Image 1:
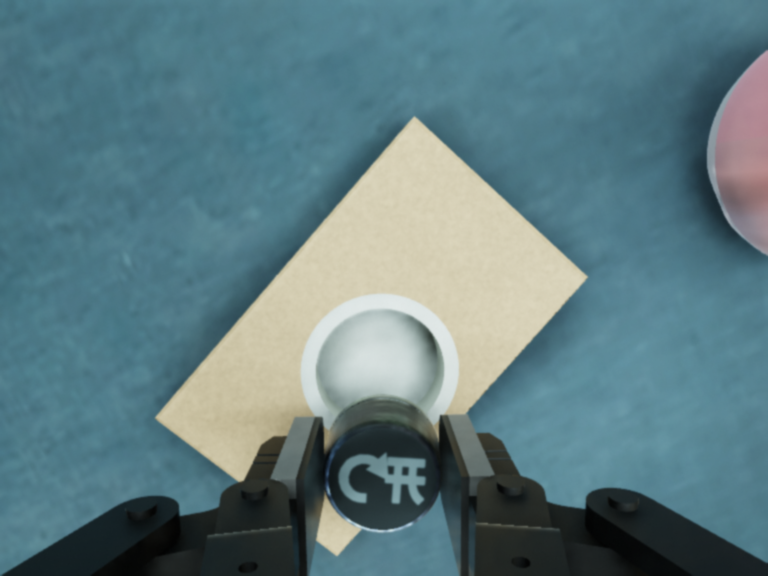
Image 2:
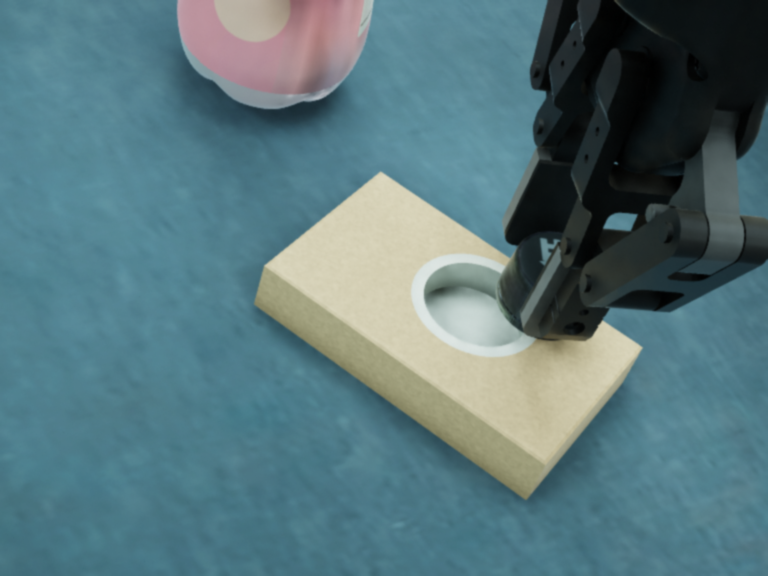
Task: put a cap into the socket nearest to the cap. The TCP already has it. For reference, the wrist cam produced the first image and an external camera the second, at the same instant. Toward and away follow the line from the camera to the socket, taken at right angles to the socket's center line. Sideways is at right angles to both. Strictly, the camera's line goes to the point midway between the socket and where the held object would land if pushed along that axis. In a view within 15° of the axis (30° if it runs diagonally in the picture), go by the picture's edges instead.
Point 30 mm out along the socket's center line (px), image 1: (390, 409)
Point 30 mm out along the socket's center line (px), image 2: (505, 238)
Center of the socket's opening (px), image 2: (477, 303)
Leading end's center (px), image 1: (382, 447)
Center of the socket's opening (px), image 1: (380, 372)

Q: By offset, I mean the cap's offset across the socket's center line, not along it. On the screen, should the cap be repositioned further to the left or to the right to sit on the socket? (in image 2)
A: It should be repositioned further to the left.

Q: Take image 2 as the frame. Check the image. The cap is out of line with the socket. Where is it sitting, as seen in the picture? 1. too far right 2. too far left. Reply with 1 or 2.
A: 1
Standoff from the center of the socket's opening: 3 mm

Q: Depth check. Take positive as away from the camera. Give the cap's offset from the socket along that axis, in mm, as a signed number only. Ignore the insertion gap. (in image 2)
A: +10

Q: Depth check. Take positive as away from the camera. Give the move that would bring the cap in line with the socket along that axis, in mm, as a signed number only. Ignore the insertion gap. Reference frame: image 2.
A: -10

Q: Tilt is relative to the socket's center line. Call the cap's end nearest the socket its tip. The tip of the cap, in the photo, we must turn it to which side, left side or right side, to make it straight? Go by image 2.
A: right
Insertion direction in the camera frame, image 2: [-0.24, 0.66, 0.71]
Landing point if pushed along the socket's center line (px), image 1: (381, 443)

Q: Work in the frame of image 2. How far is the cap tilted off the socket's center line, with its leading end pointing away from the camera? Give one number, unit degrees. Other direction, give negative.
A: +4

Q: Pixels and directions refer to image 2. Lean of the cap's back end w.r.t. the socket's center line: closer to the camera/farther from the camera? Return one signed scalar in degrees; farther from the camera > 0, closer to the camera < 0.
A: -4
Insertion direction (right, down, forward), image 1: [-0.08, -0.15, 0.99]
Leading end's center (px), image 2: (540, 302)
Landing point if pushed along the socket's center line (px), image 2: (537, 308)
